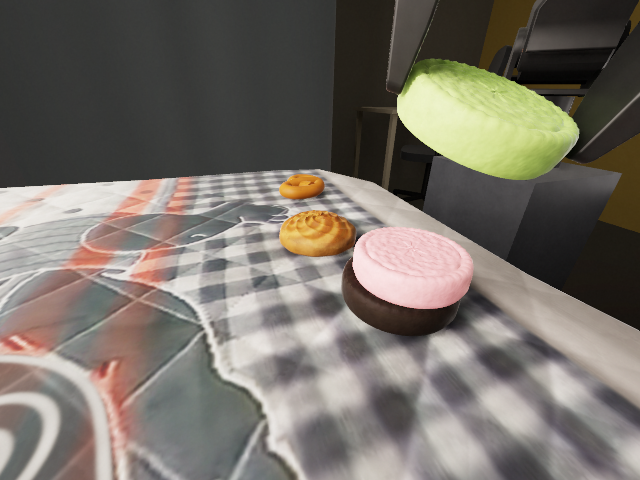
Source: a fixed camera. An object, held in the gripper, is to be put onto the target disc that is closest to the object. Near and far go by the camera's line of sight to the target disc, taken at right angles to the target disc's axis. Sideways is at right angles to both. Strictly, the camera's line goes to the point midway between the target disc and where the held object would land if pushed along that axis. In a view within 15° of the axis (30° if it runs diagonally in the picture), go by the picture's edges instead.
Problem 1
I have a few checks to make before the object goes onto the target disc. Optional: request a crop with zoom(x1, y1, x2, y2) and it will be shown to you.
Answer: zoom(240, 0, 630, 390)
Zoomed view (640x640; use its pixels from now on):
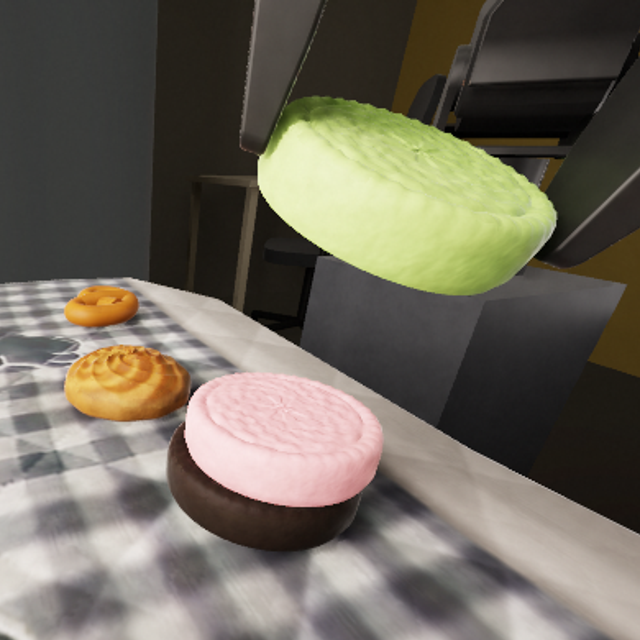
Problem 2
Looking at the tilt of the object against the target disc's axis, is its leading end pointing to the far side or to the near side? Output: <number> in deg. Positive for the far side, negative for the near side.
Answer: 16
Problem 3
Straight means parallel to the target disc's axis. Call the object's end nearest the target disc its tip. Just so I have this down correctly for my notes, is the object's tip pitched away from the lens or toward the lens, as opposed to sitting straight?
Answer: Away
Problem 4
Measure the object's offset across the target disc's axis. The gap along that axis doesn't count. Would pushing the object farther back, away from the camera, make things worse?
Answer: No
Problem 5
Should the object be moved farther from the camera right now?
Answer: Yes
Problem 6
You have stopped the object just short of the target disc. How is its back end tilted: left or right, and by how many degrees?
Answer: Right, 19°
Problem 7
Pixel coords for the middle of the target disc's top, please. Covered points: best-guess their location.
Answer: [282, 407]
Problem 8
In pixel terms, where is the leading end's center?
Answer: [375, 215]
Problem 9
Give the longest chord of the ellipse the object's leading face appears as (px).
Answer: 270
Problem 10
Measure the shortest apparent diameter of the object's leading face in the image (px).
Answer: 95
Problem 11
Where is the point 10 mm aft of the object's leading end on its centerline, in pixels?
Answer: [418, 151]
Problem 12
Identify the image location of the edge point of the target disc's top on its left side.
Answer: [194, 389]
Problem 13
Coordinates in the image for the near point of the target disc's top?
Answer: [267, 455]
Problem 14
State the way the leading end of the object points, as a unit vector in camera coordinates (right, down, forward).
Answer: [-0.22, 0.64, 0.74]
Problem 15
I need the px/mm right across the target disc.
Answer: 5.0
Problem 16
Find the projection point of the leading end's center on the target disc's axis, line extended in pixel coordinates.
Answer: [321, 211]
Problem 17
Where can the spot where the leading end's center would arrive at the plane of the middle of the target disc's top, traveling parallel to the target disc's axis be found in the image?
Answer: [324, 420]
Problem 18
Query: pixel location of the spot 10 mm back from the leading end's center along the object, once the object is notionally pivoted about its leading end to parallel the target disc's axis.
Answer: [393, 144]
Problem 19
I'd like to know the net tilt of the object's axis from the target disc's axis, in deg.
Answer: 25
